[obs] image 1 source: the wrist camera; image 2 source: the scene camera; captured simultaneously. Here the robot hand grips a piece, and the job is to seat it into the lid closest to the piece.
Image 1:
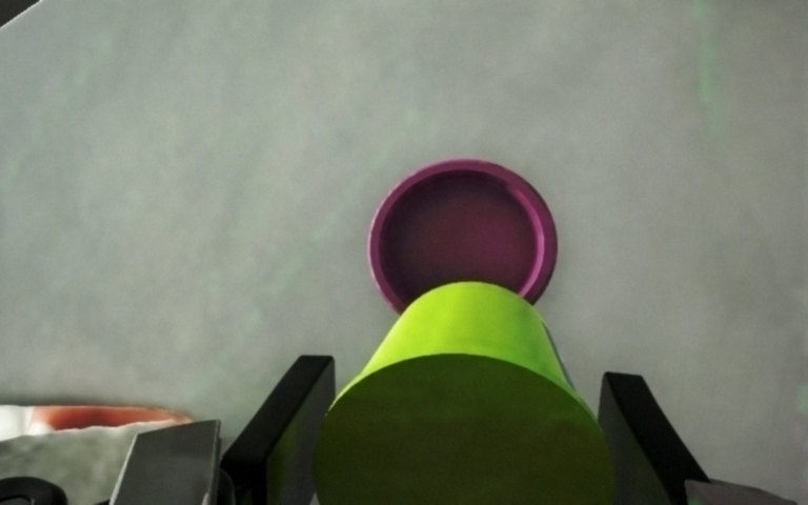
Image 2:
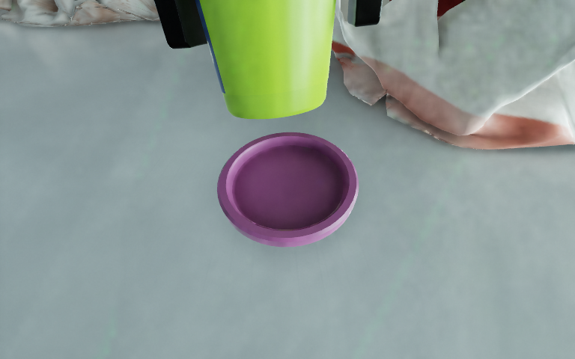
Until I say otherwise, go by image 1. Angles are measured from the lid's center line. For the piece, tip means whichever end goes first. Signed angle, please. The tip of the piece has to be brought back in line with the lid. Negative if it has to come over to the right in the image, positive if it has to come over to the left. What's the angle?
-4°
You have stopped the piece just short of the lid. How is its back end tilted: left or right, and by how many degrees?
Right, 4°
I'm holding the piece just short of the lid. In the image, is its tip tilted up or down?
Up
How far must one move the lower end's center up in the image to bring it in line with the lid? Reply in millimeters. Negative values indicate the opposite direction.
26.8
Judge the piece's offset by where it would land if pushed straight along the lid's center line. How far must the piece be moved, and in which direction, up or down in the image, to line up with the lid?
26.8 mm up
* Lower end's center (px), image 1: (470, 349)
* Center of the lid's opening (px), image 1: (458, 245)
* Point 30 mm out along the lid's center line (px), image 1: (444, 228)
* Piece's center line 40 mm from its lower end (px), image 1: (469, 455)
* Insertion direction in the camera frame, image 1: [0.20, 0.11, 0.97]
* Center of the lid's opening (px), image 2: (286, 176)
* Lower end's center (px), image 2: (276, 104)
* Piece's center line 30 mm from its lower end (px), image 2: (264, 9)
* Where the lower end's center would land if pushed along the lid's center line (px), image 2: (278, 126)
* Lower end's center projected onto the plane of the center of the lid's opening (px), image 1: (474, 346)
